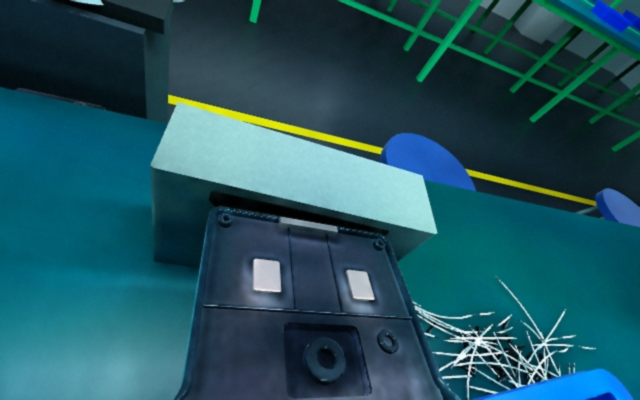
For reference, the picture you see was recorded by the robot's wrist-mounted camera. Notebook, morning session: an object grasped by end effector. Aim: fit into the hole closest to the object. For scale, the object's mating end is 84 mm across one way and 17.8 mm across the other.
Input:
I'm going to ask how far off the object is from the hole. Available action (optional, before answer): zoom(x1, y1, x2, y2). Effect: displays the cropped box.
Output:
zoom(150, 40, 510, 400)
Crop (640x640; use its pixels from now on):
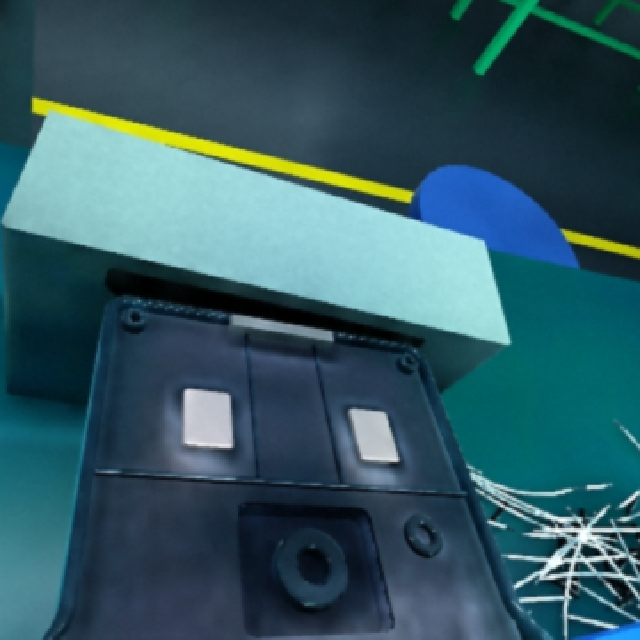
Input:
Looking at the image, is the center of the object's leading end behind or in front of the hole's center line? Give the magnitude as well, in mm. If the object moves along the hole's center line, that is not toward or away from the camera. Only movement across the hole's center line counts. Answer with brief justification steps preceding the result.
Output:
Leading end at (270, 341), hole at (270, 324)
Gap along the axis ≈ 4.3 mm
Pushed straight in, it lands at (271, 327)
Its miss has a component of 3.3 px away from the viewer
Scale that way ≈ 2.03 px/mm
Offset = 3.3 / 2.03 = 1.6 mm
=> 1.6 mm behind
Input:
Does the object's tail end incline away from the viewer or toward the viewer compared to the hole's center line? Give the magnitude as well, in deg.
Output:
10° toward
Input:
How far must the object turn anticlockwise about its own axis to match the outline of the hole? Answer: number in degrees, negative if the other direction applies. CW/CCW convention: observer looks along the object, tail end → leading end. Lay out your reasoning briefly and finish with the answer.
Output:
Across its leading end, its midline runs from (109, 315) to (403, 362)
Matched to the hole, that would run from (109, 317) to (404, 361)
So it's rolled about 1° clockwise
=> 1
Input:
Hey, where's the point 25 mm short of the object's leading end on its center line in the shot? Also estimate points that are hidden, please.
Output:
(282, 424)
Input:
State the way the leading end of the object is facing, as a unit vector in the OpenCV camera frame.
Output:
[-0.14, -0.68, 0.72]
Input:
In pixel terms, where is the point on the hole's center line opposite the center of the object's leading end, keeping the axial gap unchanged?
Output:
(270, 338)
